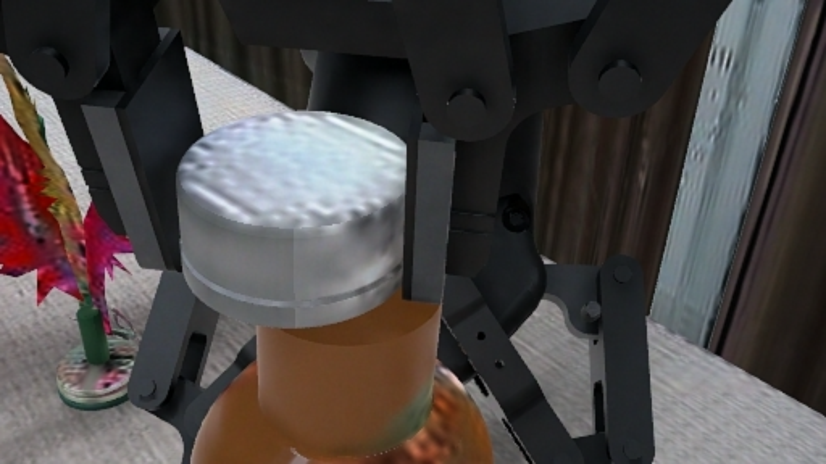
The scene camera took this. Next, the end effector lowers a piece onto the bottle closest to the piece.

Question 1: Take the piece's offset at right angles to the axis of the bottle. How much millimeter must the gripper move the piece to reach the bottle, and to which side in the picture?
8.7 mm to the right
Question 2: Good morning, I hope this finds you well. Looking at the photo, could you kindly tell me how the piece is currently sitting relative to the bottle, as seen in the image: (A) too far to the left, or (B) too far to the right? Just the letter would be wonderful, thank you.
A
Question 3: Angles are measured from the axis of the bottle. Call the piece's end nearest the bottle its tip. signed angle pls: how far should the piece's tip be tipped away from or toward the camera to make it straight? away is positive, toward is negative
-4°
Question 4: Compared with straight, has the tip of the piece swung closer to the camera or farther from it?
farther
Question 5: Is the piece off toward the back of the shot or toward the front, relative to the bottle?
Toward the back
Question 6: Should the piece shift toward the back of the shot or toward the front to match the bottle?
Toward the front
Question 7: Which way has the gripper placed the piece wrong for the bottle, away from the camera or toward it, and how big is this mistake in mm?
Away from the camera, 2.6 mm.
